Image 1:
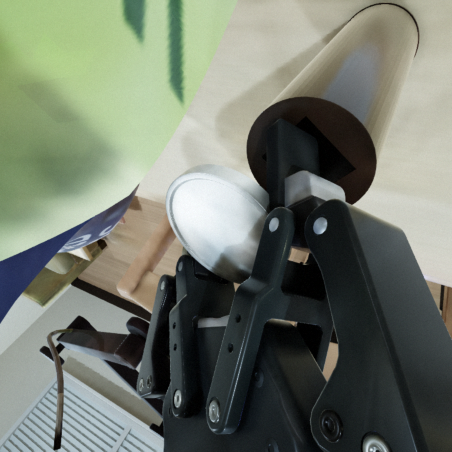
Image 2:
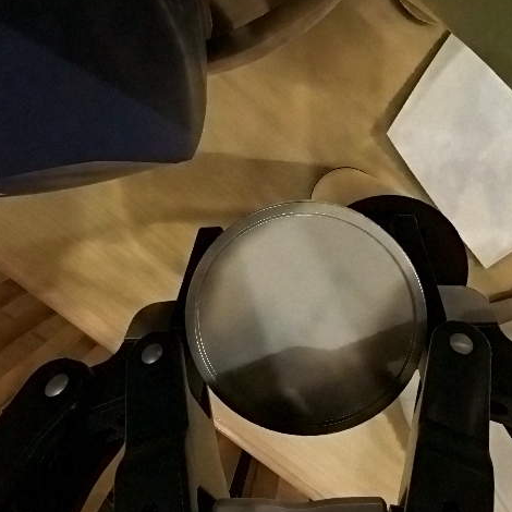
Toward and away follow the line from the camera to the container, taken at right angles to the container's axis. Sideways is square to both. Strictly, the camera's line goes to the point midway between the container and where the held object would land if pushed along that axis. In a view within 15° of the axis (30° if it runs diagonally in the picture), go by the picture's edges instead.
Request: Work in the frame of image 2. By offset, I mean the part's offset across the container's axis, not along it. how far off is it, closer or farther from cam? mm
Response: closer, 8.5 mm

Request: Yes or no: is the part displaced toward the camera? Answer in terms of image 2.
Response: Yes

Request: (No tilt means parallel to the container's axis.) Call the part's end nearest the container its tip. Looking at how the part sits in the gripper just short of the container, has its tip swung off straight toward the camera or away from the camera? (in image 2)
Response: Its tip has swung 4° away from the camera.

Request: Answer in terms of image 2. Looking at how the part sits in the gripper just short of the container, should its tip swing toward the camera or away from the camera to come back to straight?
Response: Its tip should swing 4° toward the camera.

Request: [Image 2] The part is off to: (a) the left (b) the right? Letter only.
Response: a
